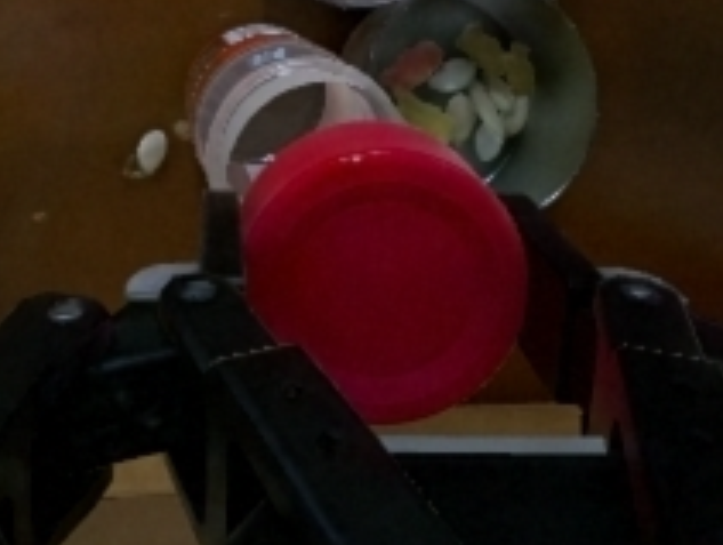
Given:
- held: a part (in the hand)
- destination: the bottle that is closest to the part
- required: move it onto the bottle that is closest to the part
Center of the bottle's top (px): (309, 161)
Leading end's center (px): (364, 249)
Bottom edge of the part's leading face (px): (361, 372)
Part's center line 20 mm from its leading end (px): (384, 295)
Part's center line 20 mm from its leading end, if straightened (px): (394, 288)
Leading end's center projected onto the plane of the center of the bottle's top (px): (322, 192)
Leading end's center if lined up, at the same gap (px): (349, 210)

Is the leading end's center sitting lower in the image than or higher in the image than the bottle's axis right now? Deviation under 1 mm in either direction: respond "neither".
Lower

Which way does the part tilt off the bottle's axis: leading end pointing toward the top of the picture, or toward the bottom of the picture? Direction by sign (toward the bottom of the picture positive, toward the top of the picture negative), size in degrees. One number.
-3

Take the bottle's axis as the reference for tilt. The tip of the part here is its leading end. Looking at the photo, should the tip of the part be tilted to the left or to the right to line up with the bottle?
To the left.
